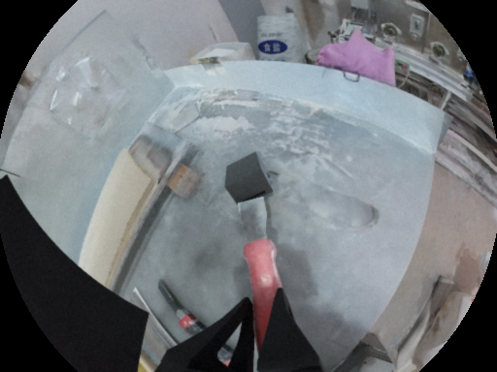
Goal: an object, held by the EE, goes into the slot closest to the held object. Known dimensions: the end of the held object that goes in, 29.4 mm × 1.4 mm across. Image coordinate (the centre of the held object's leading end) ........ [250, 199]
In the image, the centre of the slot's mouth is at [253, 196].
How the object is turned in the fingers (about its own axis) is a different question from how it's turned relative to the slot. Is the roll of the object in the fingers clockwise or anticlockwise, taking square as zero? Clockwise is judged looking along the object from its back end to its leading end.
Clockwise
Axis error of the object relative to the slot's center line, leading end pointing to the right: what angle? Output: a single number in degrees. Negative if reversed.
-2
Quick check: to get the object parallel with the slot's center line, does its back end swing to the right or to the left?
Left
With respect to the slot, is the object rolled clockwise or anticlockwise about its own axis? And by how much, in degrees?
Clockwise, 11°
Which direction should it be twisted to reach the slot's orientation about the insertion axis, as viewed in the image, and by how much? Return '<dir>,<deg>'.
counterclockwise,11
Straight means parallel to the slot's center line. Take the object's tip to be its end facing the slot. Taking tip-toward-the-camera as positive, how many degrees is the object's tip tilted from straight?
10 degrees
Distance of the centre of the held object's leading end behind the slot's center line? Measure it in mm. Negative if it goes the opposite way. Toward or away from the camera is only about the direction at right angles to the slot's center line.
-6.4
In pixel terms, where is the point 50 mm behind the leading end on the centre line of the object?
[257, 237]
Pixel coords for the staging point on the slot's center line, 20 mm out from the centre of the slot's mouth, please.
[255, 207]
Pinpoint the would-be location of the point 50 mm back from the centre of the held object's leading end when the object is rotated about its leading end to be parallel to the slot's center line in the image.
[254, 232]
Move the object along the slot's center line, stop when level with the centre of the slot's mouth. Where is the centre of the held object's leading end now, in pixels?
[249, 193]
